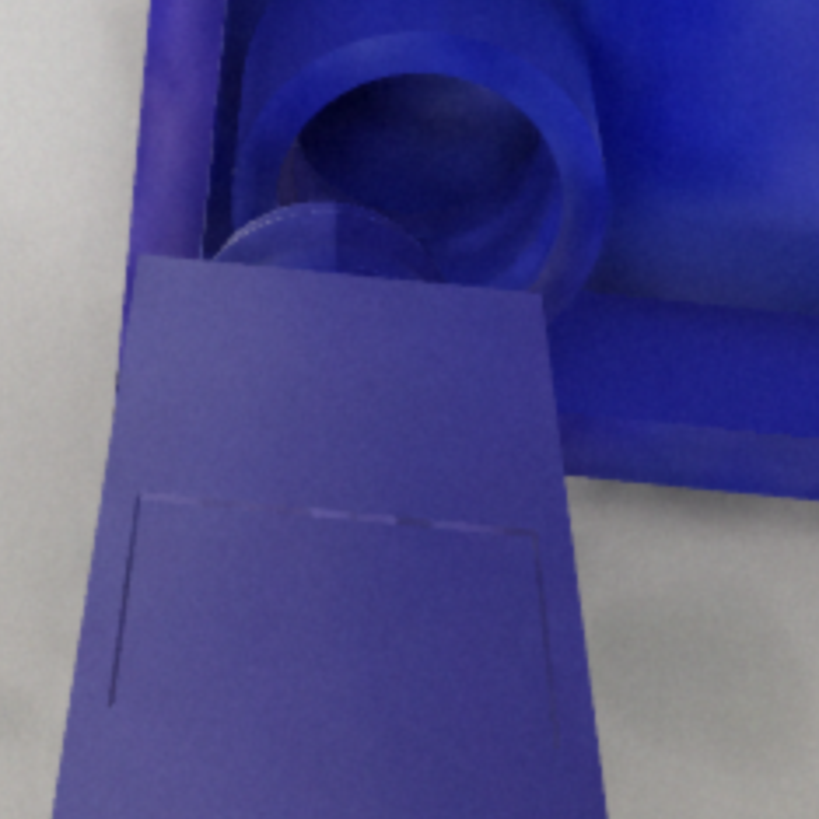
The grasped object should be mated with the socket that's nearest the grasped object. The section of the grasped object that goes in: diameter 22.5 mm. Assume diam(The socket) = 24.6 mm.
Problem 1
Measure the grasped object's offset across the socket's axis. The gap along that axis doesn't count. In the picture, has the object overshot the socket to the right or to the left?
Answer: It has overshot to the left.
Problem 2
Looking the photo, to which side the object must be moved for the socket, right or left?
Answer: Right
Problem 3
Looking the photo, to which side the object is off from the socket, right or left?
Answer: Left
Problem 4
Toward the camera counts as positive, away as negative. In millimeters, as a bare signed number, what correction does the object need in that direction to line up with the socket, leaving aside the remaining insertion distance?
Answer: 2
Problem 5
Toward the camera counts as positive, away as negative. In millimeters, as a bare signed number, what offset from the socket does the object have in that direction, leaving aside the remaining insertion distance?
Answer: -2
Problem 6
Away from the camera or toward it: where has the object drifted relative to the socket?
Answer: Away from it
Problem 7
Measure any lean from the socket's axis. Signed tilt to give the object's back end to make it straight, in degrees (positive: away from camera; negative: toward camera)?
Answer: +2°
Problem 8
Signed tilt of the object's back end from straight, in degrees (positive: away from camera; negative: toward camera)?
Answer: -2°
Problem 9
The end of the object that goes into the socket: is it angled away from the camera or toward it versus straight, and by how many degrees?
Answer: Away from the camera, 2°
